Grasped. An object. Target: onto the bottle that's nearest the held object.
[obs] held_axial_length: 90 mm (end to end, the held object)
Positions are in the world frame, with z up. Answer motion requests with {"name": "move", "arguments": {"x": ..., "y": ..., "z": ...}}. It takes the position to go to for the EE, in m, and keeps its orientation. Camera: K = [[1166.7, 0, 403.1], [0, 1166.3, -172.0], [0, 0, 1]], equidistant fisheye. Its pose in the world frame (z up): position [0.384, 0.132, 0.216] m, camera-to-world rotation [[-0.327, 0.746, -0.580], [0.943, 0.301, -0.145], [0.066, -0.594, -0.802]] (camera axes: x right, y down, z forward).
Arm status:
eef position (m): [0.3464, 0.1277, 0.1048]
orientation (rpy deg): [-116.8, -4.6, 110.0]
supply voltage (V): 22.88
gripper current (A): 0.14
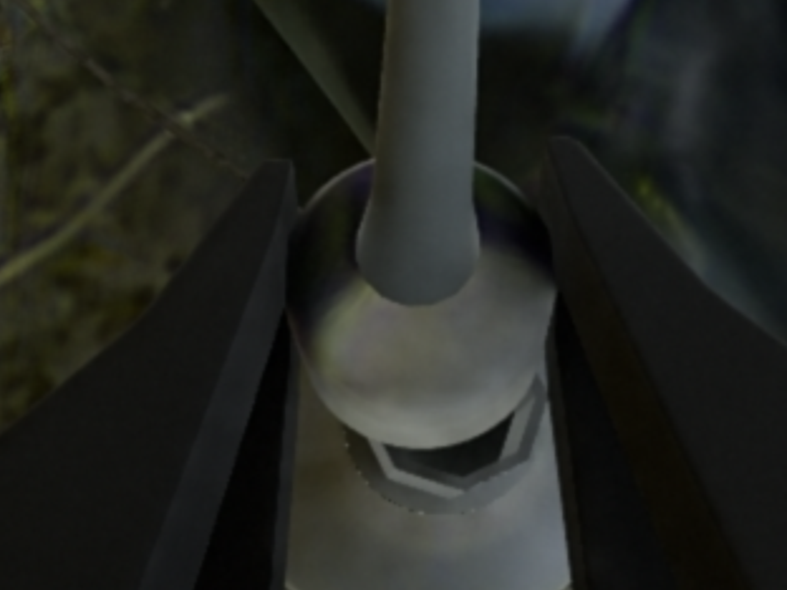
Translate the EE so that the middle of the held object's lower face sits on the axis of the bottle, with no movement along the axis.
{"name": "move", "arguments": {"x": 0.3510, "y": 0.1339, "z": 0.1048}}
